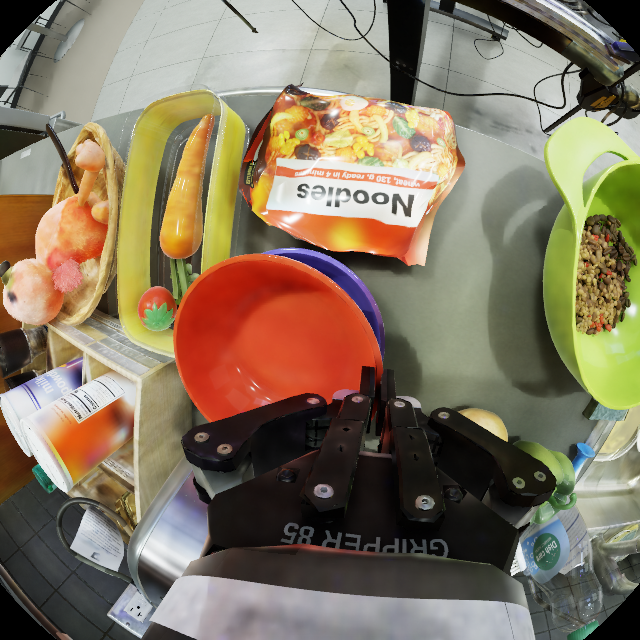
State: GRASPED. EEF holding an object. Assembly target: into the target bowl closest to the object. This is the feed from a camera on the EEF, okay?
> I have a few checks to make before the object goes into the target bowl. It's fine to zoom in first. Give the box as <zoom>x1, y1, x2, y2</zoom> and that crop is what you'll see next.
<zoom>180, 190, 450, 460</zoom>
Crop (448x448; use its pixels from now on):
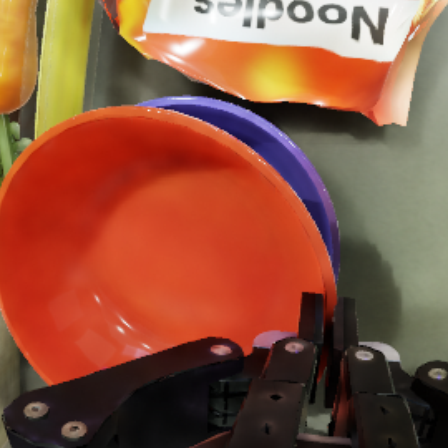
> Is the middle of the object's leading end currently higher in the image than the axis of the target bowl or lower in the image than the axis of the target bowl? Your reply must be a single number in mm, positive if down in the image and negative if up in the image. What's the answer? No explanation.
0.4
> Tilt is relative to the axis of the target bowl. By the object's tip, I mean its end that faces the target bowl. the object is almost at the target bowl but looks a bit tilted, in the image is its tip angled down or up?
its tip is angled up.
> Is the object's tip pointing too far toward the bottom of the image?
No
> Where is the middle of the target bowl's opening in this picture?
[184, 252]
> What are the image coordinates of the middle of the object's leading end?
[181, 257]
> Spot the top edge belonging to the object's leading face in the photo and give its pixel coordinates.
[176, 156]
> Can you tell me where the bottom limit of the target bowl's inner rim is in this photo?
[189, 375]
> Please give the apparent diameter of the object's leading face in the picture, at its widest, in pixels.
200 px
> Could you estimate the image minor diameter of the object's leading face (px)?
174 px
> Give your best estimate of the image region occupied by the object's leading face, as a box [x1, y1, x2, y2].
[92, 157, 282, 343]
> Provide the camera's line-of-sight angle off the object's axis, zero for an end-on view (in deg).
30°
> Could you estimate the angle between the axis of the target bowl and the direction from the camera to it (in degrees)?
26°
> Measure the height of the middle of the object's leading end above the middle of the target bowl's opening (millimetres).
6.0 mm
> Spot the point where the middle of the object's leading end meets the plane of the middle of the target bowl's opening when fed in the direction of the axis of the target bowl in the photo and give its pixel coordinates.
[185, 253]
